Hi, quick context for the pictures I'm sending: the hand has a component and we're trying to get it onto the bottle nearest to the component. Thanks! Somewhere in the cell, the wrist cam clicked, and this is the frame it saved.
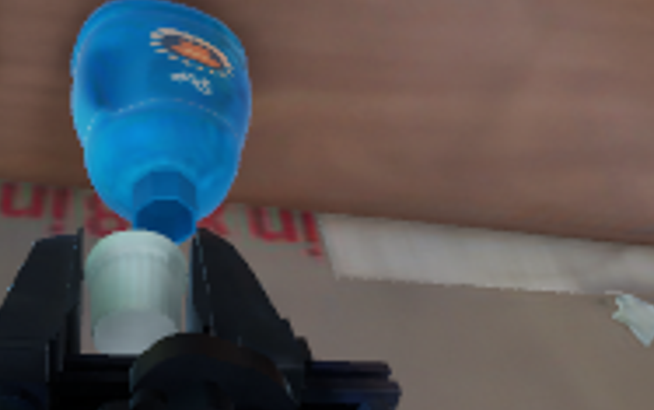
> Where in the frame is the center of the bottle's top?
(164, 221)
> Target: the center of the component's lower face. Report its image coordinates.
(136, 266)
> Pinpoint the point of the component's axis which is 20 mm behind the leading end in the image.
(135, 325)
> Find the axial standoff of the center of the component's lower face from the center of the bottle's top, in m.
0.0281 m
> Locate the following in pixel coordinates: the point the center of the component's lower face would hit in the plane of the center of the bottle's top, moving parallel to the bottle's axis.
(138, 198)
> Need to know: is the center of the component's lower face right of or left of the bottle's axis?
Left
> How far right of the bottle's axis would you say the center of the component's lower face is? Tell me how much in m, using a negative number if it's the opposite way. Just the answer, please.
-0.0078
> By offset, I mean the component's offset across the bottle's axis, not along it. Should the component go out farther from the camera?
Yes
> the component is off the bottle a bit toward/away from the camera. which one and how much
toward, 8.5 mm
